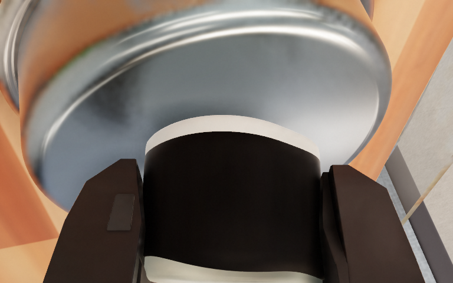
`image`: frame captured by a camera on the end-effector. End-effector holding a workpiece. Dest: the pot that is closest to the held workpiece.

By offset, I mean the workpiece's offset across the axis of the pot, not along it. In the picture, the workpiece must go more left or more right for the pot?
More left
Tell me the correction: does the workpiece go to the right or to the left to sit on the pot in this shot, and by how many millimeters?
To the left, 2.9 millimeters
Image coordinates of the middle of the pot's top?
(220, 155)
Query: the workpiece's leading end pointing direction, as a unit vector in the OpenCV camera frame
[0.01, -0.95, 0.32]
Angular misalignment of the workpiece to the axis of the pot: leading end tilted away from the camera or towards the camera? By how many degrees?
Towards, 13.6 degrees
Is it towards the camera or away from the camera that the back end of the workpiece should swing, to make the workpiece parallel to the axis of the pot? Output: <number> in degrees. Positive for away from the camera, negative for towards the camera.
-13.6
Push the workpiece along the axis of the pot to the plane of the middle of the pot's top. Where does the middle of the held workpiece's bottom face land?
(222, 113)
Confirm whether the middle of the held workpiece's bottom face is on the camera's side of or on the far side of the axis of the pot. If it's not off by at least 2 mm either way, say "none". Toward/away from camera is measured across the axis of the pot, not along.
Camera's side
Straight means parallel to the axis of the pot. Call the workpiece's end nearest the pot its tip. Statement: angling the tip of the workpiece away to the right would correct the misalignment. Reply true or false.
false
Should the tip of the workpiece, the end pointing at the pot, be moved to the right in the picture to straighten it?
No
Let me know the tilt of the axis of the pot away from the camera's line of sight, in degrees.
58.5 degrees
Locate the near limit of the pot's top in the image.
(183, 32)
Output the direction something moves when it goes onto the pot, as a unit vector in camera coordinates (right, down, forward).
[-0.23, -0.81, 0.54]
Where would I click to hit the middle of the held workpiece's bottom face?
(232, 148)
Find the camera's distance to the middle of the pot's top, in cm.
12.0 cm
